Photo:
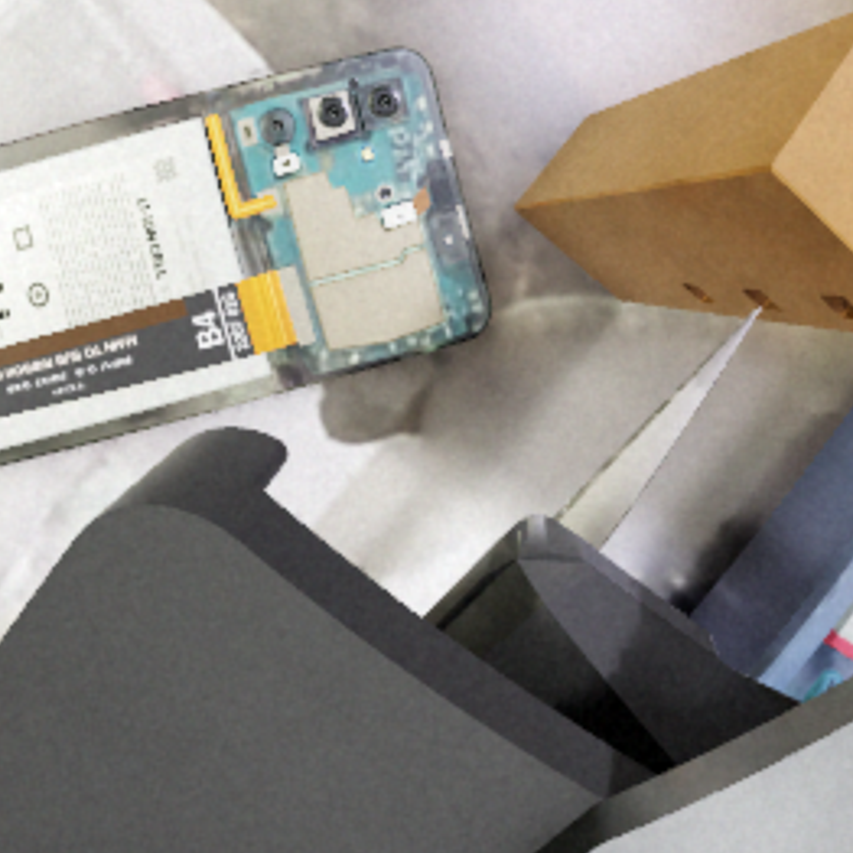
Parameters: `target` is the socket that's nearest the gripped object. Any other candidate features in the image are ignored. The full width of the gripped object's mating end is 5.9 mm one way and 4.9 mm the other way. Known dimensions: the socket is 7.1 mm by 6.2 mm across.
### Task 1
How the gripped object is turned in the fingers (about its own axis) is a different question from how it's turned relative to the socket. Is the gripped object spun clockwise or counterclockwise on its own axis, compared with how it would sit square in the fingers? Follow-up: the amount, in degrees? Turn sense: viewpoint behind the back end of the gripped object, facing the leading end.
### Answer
Can't tell exactly from this view: somewhere between 14° clockwise and 31° counterclockwise. A closer look or another angle would help.
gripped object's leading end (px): (757, 309)

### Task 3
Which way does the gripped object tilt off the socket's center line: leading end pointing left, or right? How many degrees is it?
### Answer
right, 3°

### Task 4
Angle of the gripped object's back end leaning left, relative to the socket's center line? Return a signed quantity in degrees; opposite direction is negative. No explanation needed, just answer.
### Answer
3
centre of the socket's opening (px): (761, 300)

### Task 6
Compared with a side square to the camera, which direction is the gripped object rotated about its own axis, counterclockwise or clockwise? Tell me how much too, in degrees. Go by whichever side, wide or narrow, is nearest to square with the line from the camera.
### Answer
Can't tell exactly from this view: somewhere between 38° clockwise and 7° counterclockwise. A closer look or another angle would help.

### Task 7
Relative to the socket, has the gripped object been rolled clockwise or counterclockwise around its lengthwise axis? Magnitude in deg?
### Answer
Can't tell exactly from this view: probably between 6° clockwise and 39° counterclockwise. A closer look or another angle would help.
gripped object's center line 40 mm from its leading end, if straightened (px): (620, 501)

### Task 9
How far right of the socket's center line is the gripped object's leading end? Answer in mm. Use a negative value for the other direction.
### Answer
0.3
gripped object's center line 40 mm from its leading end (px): (610, 493)
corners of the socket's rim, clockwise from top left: (740, 288), (760, 290), (783, 311), (763, 309)
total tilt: 3°
